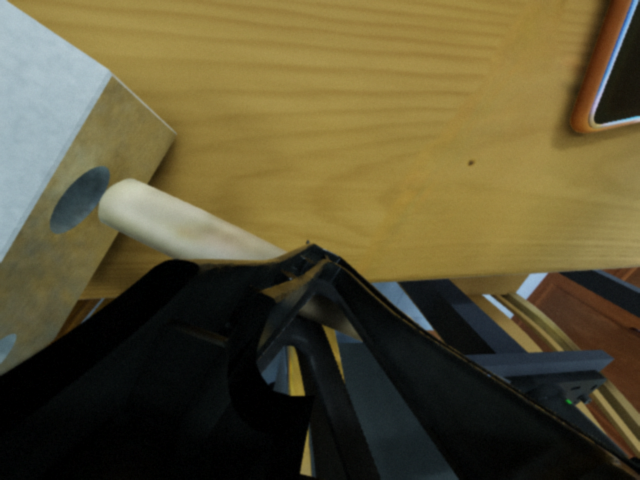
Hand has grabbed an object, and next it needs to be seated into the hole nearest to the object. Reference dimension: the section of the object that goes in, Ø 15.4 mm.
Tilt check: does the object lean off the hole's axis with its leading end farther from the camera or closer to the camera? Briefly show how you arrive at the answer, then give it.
If it were straight, the object would be seen about 75° from end-on
It's seen about 63° from end-on
Its back end leans 75 - 63 = 12° closer to the camera, so its leading end points farther from the camera
=> Farther
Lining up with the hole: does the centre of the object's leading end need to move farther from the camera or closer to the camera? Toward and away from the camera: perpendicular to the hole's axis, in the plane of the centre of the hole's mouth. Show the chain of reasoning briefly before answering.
Leading end at (112, 197), hole at (83, 199)
Gap along the axis ≈ 3.9 mm
Pushed straight in, it lands at (95, 189)
Its miss has a component of 3.4 px farther from the camera
Scale that way ≈ 1.71 px/mm
Offset = 3.4 / 1.71 = 2.0 mm
=> Closer
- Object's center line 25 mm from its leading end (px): (206, 242)
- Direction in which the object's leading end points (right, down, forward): [-0.85, -0.46, -0.24]
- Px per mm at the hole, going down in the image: 4.4
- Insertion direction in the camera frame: [-0.77, -0.47, -0.43]
